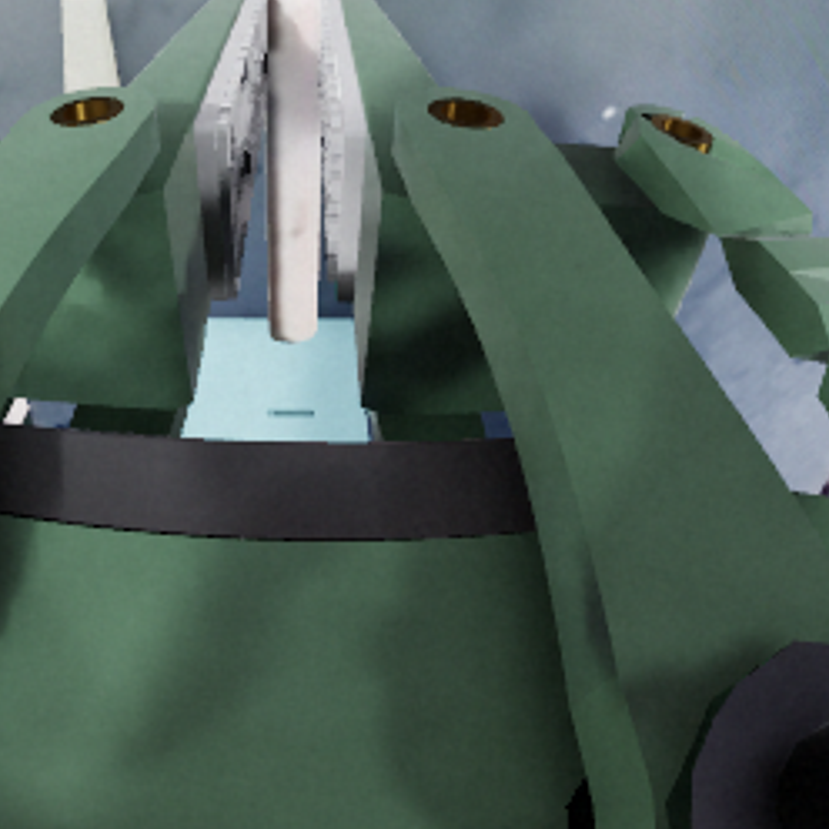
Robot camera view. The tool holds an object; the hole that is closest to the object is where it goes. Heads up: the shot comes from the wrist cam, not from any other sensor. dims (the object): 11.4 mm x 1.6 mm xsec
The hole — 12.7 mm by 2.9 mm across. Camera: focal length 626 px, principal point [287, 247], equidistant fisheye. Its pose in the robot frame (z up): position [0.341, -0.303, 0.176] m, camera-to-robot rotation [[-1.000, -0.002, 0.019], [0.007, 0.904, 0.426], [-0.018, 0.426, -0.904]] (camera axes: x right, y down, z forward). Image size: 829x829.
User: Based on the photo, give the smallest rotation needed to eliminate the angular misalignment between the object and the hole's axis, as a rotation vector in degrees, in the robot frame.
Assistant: [0, 0, 0]

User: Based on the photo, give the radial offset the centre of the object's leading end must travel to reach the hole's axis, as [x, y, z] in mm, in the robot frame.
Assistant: [0.7, 0.0, -3.4]

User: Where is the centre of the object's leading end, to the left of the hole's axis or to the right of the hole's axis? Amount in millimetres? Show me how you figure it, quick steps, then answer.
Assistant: Leading end at [292, 342], hole at [290, 413]
Gap along the axis ≈ 25.2 mm
Pushed straight in, it lands at [292, 421]
Its miss has a component of 2.3 px right
Scale that way ≈ 3.79 px/mm
Offset = 2.3 / 3.79 = 0.6 mm
Answer: 0.6 mm right

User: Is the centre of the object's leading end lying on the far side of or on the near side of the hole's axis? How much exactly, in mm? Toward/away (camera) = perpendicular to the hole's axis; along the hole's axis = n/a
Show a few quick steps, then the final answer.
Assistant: Leading end at [292, 342], hole at [290, 413]
Gap along the axis ≈ 25.2 mm
Pushed straight in, it lands at [292, 421]
Its miss has a component of 8.3 px to the near side
Scale that way ≈ 2.45 px/mm
Offset = 8.3 / 2.45 = 3.4 mm
Answer: 3.4 mm to the near side

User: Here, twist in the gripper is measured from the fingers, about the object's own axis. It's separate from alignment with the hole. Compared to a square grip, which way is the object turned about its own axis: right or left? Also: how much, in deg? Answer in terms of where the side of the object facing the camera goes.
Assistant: Can't tell exactly from this view: probably between 16° left and 13° right. I'd look again from closer, or from another side.

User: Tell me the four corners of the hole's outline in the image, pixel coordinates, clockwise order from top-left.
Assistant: [266, 409], [314, 409], [314, 416], [266, 416]

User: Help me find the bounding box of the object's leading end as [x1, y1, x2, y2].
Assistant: [272, 338, 312, 345]

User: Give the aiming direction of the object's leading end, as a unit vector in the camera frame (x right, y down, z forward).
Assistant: [0.00, 0.90, 0.43]
